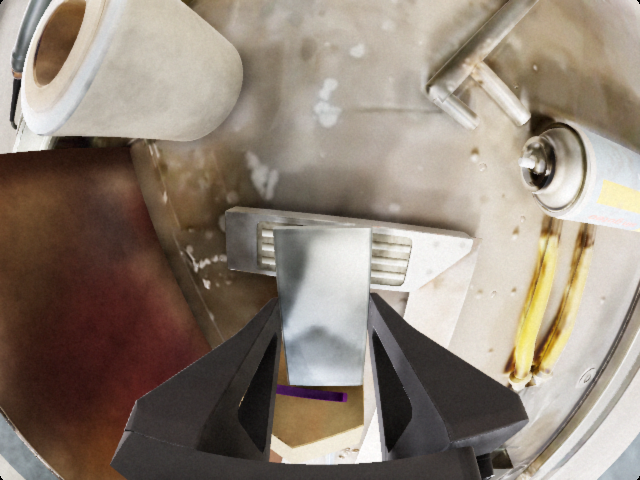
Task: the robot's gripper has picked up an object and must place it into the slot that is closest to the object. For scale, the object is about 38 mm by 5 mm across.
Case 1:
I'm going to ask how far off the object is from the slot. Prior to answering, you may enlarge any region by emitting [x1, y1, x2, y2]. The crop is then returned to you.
[170, 160, 460, 450]
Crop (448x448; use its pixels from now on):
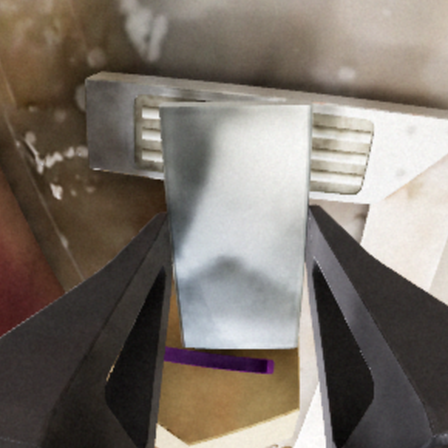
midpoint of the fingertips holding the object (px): [237, 227]
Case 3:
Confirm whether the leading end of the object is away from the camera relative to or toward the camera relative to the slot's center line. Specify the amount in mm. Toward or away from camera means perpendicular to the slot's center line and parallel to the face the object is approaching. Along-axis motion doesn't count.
away, 3.0 mm
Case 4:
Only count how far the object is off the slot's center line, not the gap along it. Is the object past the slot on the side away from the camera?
Yes
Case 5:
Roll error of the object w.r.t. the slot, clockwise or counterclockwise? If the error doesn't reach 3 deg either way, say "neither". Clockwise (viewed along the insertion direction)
counterclockwise
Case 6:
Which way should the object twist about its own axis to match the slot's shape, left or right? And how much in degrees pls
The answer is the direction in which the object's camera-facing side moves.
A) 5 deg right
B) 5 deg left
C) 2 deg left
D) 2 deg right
B
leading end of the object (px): [239, 343]
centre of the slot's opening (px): [208, 360]
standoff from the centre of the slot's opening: 6.0 mm
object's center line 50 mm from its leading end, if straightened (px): [250, 212]
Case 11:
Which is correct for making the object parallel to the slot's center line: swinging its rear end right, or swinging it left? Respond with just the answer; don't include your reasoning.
right
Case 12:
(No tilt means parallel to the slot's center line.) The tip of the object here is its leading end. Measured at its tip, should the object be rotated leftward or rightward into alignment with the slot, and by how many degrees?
Leftward, 4°
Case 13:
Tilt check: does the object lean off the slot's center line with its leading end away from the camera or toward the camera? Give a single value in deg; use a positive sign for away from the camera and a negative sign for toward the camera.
1
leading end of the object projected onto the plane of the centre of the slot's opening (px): [238, 355]
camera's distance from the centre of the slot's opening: 14.7 cm
